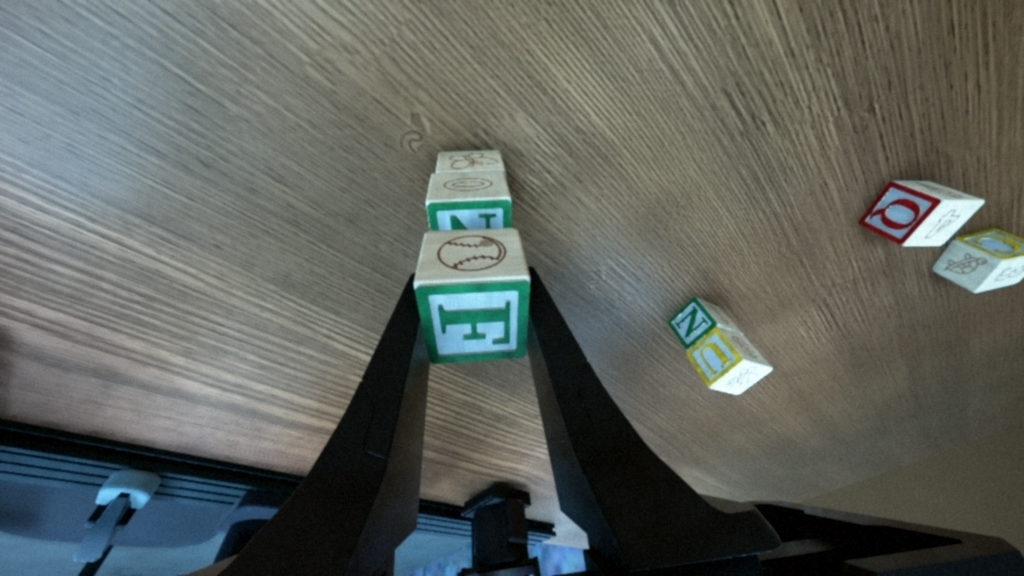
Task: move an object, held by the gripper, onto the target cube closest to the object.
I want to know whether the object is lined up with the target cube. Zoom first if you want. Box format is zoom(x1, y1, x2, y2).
zoom(350, 150, 580, 380)
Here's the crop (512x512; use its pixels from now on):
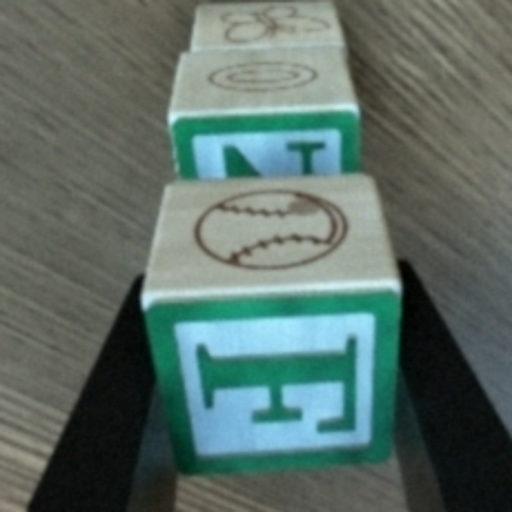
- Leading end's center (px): (276, 259)
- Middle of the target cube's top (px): (271, 197)
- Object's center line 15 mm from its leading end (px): (278, 319)
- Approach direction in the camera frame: [-0.12, -0.62, 0.78]
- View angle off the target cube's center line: 30°
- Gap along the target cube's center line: 12.7 mm
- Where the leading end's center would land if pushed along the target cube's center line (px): (274, 216)
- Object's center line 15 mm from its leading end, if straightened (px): (280, 321)
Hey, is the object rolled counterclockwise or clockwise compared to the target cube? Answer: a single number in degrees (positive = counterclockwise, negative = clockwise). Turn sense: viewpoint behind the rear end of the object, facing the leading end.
-1
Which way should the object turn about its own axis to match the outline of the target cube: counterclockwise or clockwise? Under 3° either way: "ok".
ok
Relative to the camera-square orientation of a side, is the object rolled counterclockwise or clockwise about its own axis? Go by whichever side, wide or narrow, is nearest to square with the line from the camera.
Counterclockwise
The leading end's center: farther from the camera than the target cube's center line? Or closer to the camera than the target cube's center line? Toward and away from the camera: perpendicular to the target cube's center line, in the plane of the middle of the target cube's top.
Farther
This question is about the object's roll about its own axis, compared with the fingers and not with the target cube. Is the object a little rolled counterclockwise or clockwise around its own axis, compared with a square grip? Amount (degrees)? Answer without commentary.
1° clockwise
